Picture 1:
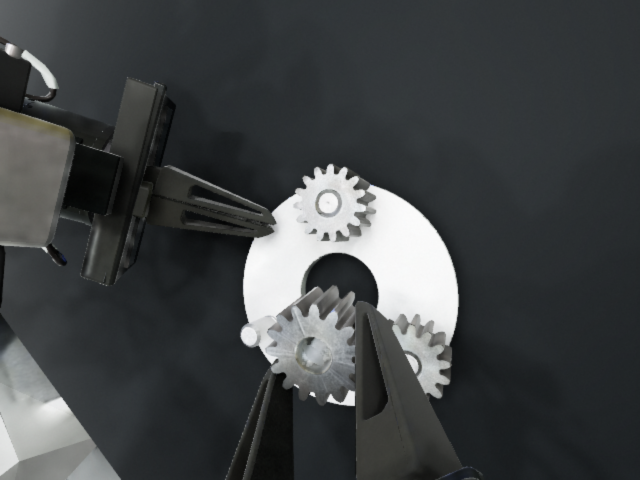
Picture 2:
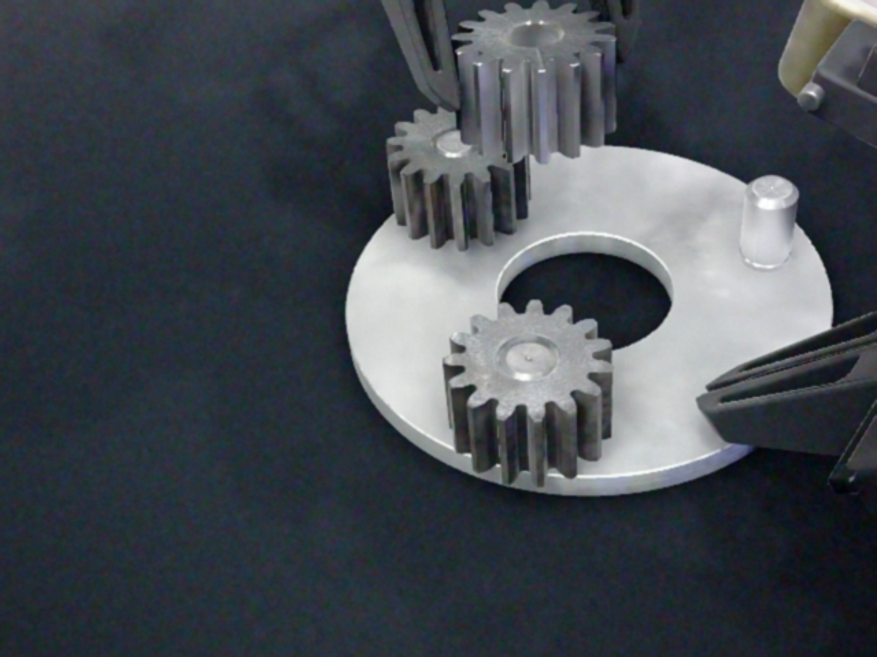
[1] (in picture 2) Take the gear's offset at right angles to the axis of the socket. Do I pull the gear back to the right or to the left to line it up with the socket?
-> right
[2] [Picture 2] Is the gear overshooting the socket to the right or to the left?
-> left
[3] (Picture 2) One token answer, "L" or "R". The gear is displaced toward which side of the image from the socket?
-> L
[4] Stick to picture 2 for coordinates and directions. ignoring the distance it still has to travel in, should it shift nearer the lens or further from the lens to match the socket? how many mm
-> nearer the lens, 10.8 mm
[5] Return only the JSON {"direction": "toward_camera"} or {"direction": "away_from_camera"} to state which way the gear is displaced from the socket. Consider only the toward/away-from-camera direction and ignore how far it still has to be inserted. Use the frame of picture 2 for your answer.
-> {"direction": "away_from_camera"}
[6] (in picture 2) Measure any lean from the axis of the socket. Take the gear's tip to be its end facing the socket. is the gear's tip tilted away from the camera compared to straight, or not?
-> no
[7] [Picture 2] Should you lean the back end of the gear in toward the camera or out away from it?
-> toward
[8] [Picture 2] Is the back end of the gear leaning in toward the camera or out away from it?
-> away
